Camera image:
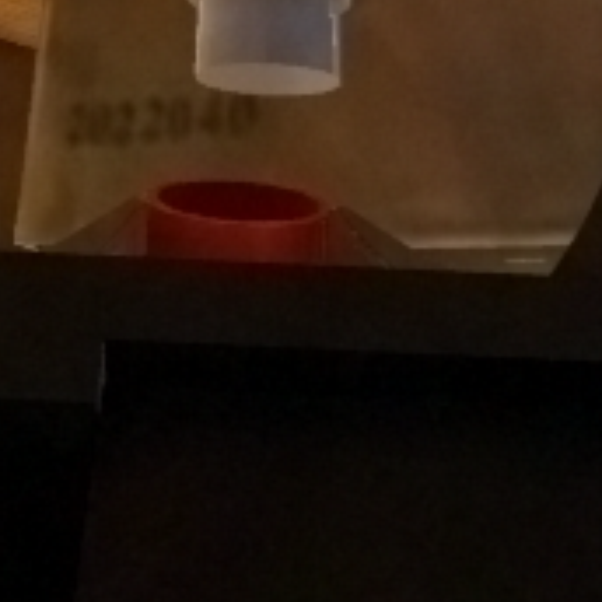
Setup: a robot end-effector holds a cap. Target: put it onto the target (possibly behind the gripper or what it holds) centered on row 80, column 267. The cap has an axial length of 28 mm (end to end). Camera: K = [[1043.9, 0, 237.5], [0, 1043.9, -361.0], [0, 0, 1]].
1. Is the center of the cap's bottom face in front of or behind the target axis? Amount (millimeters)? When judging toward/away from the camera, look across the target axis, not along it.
Unclear from this view: somewhere between 7.0 mm in front and 3.0 mm behind. I'd look again from closer, or from another side.
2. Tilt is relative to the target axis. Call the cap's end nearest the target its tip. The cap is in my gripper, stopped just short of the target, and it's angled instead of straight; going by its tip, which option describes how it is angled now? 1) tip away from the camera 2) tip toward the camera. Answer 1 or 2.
2
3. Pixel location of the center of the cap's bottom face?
(239, 199)
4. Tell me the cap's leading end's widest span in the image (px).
190 px
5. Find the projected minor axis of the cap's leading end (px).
45 px
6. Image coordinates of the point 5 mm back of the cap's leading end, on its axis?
(236, 239)
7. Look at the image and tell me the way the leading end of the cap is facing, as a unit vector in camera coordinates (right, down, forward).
[0.06, -0.96, 0.28]
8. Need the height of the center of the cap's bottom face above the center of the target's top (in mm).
16.0 mm
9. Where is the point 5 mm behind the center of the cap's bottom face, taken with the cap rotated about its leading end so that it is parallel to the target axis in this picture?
(237, 240)
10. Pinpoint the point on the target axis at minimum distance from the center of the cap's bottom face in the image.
(264, 201)
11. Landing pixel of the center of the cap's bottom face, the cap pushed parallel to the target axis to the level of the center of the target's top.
(243, 79)
